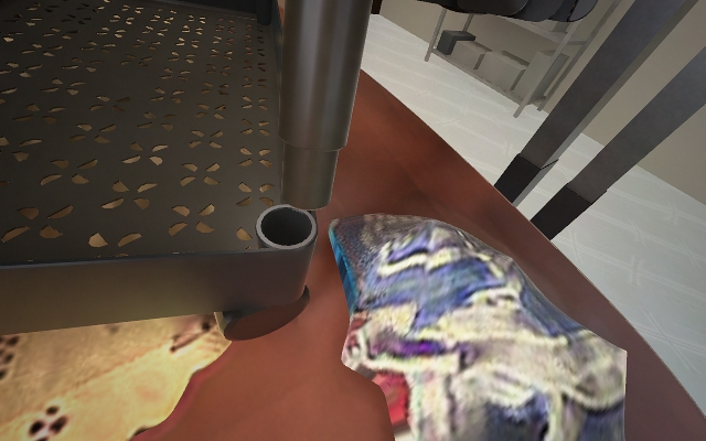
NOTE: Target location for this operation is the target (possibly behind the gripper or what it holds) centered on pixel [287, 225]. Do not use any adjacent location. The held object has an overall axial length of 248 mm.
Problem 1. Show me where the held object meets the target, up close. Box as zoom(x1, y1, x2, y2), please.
zoom(150, 20, 450, 320)
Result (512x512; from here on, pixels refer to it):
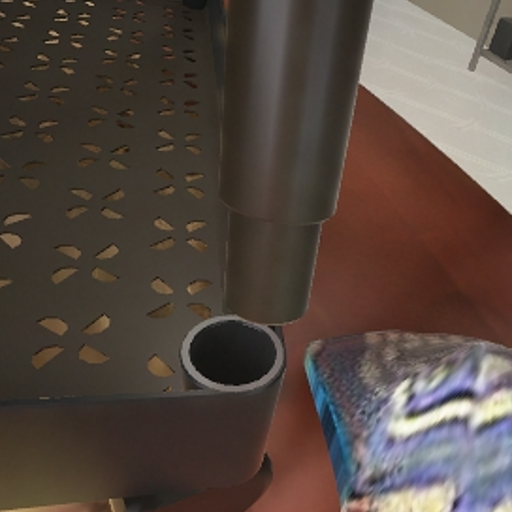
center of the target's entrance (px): (233, 351)
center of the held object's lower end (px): (266, 304)
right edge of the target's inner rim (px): (274, 354)
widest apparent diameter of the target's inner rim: 83 px
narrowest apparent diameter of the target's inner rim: 62 px
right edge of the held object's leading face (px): (307, 309)
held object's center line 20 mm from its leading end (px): (280, 182)
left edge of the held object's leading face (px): (223, 299)
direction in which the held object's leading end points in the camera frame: [-0.19, 0.82, 0.54]
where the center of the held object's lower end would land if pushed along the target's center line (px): (261, 342)
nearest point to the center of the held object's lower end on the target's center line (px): (236, 312)
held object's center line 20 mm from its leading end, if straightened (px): (279, 198)
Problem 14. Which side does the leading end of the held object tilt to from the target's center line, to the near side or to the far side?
near side
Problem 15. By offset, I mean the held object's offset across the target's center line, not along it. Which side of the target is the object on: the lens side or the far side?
the far side
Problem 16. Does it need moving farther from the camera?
No.
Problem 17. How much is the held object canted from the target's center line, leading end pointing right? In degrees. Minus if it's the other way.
0
